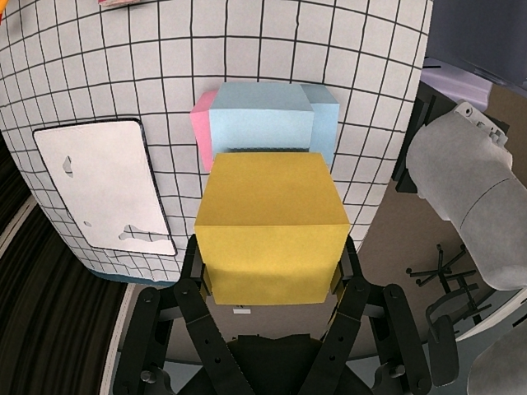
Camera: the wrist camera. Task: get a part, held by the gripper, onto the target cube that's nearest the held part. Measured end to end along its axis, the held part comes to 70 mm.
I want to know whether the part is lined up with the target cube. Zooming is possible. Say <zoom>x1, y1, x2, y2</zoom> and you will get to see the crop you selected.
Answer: <zoom>130, 50, 410, 330</zoom>
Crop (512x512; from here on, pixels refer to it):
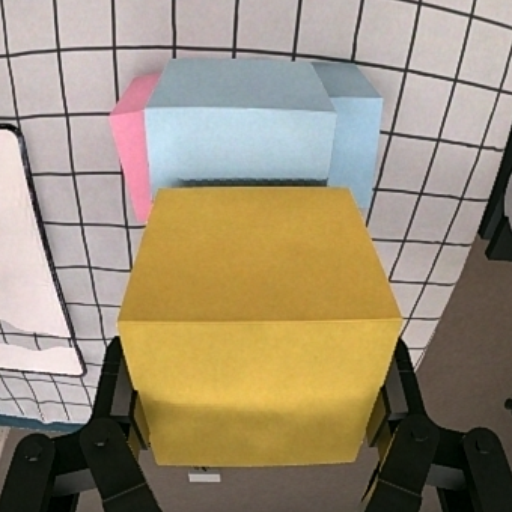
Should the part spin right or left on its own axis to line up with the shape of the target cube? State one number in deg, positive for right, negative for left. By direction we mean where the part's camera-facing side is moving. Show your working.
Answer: Across its leading end, its midline runs from (166, 265) to (339, 264)
Matched to the target cube, that would run from (166, 262) to (338, 266)
So it's rolled about 2° left
=> 2
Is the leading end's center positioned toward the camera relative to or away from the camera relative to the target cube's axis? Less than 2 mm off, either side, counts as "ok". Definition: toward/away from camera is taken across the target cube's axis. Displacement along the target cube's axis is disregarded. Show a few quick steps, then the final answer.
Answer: Leading end at (253, 264), target cube at (238, 192)
Gap along the axis ≈ 14.0 mm
Pushed straight on, it lands at (252, 243)
Its miss has a component of 50.7 px away from the camera
Scale that way ≈ 2.0 px/mm
Offset = 50.7 / 2.0 = 25.4 mm
=> Away
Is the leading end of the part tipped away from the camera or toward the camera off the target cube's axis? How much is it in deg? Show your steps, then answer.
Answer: Leading end at (253, 264)
50 mm back along its center line: (256, 358)
If it were straight, that would be at (257, 365)
The difference has a component of 6.7 px toward the camera
At about 1.86 px/mm, that's 6.7 / 1.86 = 3.6 mm
Its rear end leans asin(3.6 / 50) = 4° that way, so its leading end points away from the camera
=> Away, 4°
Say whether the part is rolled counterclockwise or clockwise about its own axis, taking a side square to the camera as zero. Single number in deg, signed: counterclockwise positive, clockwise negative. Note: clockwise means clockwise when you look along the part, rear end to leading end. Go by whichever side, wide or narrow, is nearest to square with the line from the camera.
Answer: -2
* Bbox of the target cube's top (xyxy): [142, 107, 340, 263]
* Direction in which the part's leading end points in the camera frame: [-0.01, -0.60, 0.80]
